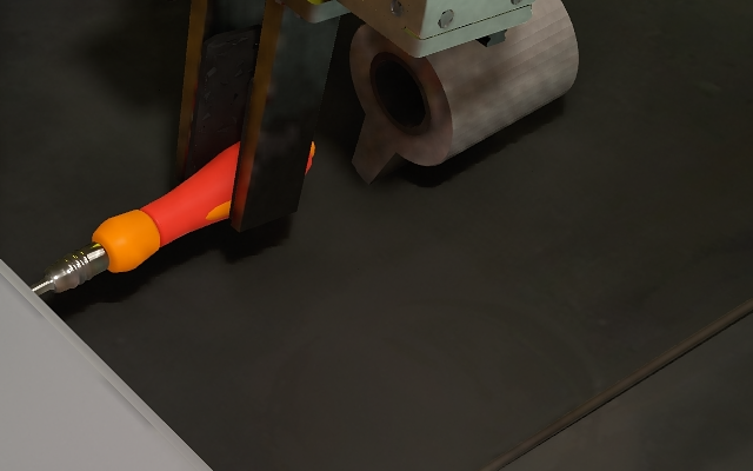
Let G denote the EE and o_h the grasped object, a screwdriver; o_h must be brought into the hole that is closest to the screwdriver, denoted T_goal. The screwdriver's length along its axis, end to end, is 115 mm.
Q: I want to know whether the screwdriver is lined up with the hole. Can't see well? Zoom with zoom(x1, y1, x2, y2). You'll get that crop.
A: zoom(20, 0, 490, 470)
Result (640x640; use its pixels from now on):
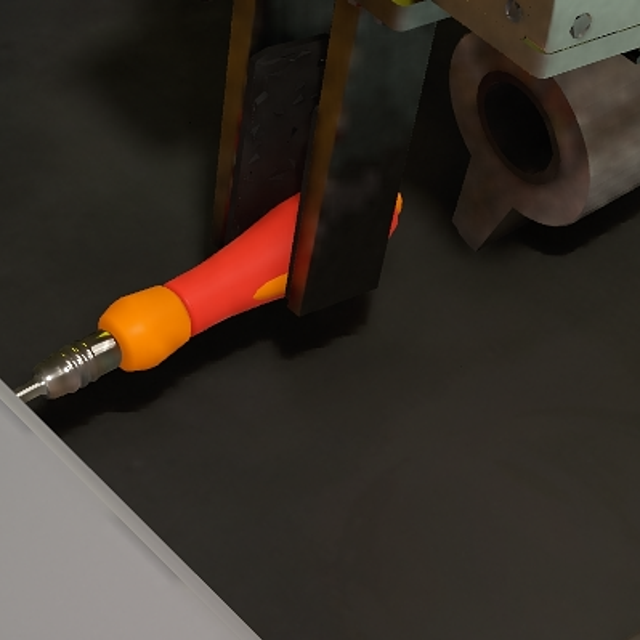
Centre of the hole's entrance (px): x=518, y=128
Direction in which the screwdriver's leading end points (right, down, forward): [0.76, -0.44, 0.48]
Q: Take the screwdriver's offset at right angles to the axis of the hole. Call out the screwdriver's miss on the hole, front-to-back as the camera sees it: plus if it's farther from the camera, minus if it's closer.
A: +4 mm
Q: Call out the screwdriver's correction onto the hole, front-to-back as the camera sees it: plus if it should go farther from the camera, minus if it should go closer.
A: -4 mm
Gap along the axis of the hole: 35 mm
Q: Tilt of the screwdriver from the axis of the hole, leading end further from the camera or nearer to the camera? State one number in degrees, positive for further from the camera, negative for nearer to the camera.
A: 0
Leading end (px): x=395, y=193
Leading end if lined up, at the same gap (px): x=403, y=190
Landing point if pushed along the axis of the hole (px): x=509, y=131
